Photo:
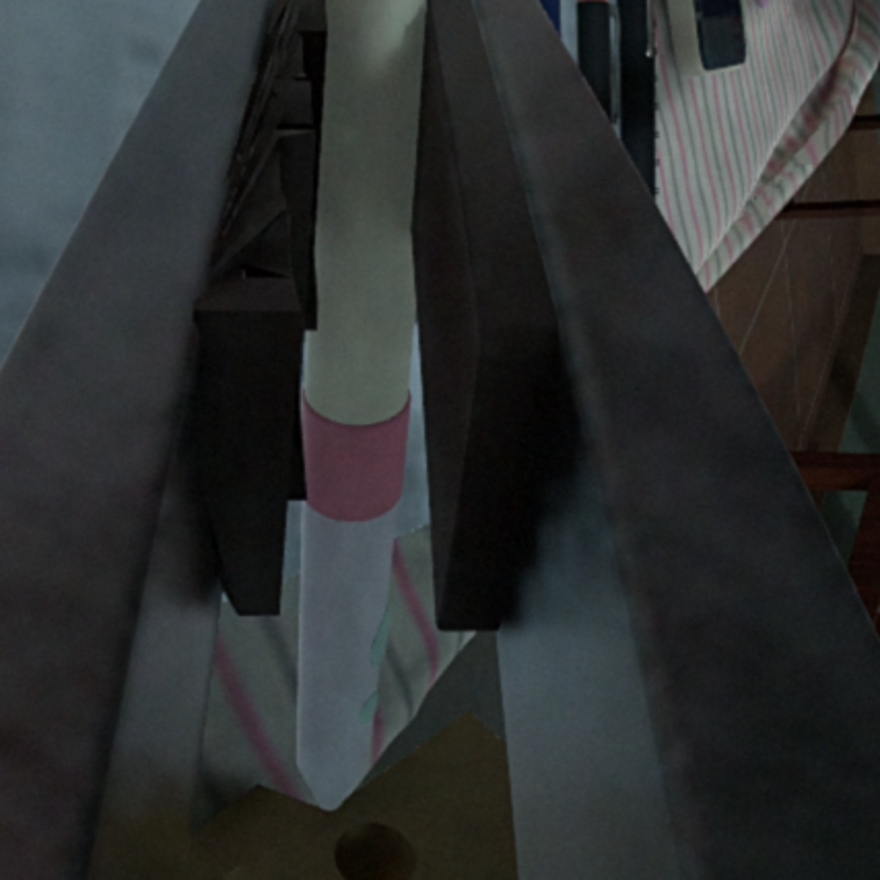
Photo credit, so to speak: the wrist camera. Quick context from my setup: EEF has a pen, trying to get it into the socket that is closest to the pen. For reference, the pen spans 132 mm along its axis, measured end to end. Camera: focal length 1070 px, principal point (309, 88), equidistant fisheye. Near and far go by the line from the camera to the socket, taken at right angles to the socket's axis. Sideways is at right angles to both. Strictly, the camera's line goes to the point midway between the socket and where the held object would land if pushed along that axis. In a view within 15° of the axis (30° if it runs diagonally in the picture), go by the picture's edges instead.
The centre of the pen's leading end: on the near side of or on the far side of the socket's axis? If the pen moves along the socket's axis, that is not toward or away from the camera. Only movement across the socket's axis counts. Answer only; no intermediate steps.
Far side
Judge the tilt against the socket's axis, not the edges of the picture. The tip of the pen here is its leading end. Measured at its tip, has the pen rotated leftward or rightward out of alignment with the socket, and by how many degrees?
Rightward, 9°
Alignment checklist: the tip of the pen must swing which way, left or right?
left
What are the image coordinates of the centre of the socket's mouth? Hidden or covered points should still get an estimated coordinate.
(375, 857)
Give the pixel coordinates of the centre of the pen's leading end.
(329, 801)
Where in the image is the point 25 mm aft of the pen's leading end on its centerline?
(336, 703)
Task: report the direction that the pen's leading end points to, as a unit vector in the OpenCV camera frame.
[-0.02, 0.92, 0.40]
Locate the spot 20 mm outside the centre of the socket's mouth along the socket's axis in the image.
(412, 797)
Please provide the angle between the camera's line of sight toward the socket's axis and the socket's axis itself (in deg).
27°
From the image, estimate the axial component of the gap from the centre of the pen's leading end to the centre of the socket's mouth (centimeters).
0.75 cm
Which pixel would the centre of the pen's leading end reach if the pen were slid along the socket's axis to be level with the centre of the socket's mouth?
(319, 823)
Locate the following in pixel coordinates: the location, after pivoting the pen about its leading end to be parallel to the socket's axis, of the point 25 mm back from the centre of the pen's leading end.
(370, 711)
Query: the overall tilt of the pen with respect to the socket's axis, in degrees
9°
